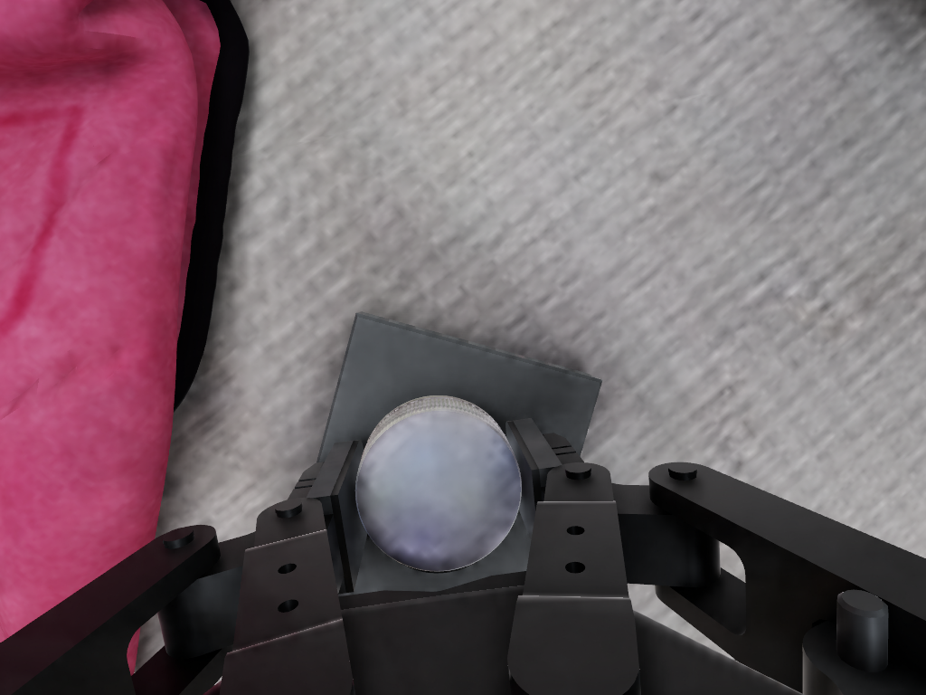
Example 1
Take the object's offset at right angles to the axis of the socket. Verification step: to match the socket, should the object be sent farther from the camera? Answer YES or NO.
YES

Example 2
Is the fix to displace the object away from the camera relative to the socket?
Yes
